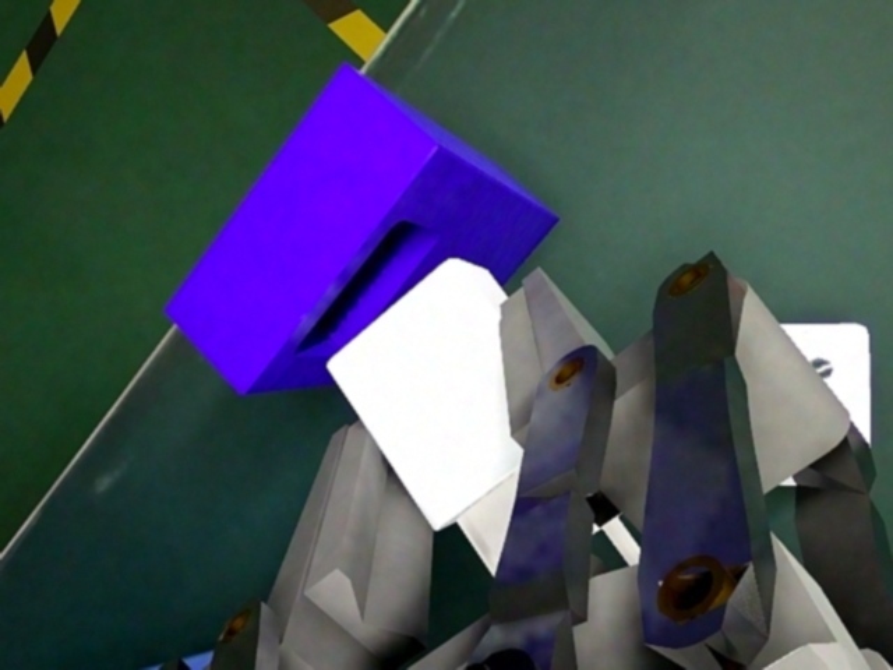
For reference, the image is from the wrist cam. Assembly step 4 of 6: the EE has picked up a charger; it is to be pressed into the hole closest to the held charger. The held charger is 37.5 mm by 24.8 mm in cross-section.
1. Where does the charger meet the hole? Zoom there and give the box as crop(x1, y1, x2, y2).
crop(210, 160, 680, 630)
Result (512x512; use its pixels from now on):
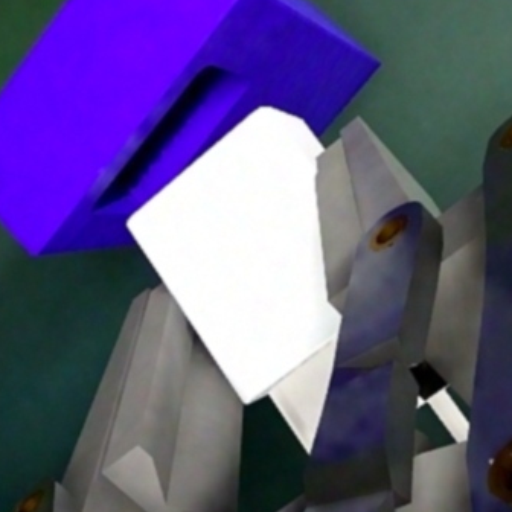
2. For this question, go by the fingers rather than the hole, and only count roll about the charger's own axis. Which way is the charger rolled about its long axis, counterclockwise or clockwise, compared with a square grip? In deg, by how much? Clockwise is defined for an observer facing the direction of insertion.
0°
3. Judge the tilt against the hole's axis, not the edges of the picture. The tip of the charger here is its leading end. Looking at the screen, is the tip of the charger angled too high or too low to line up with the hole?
Too high
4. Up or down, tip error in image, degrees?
Up 10°
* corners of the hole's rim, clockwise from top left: (205, 63), (254, 79), (146, 212), (85, 214)
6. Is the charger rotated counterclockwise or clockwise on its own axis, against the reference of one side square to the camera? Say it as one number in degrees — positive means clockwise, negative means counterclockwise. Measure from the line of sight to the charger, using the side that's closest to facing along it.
-17
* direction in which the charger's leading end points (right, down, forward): [-0.56, -0.79, 0.25]
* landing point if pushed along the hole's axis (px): (184, 139)
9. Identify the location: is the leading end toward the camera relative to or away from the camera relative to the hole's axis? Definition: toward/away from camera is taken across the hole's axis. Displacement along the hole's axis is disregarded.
away
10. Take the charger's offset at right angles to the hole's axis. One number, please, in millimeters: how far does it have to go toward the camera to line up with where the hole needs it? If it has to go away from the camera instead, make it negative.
+2.6 mm
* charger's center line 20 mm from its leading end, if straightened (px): (284, 236)
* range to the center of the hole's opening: 18.1 cm
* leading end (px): (215, 169)
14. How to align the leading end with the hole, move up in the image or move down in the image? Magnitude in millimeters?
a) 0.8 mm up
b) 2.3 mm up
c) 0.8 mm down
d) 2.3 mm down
d
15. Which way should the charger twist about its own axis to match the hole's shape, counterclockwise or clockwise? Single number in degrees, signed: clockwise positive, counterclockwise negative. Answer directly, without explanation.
-1
